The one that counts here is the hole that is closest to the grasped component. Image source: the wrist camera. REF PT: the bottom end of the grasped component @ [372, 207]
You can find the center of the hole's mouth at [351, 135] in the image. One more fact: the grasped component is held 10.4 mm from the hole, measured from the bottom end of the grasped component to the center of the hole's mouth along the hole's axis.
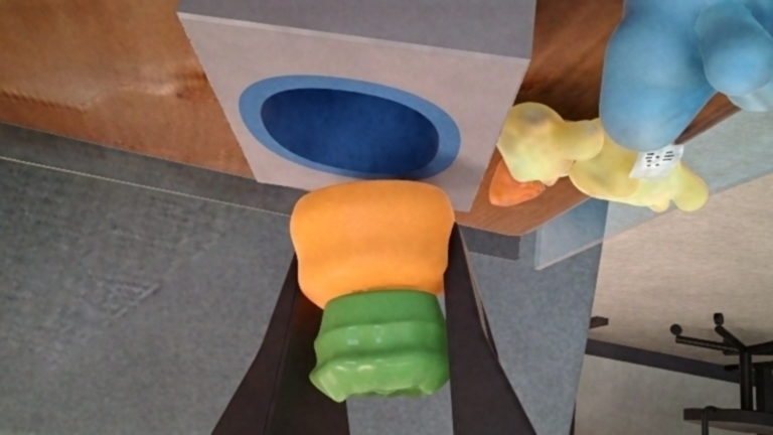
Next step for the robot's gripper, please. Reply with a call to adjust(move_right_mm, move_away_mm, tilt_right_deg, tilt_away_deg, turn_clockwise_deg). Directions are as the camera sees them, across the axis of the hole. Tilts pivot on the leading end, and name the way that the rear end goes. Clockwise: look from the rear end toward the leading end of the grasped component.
adjust(-7.4, -13.7, -12, 1, 0)
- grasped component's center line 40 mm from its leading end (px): [383, 384]
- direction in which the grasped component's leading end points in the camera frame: [-0.06, -0.95, 0.31]
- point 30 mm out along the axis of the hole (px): [326, 269]
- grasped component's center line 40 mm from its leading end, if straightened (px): [343, 382]
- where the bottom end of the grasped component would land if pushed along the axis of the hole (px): [379, 166]
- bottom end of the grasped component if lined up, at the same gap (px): [342, 180]
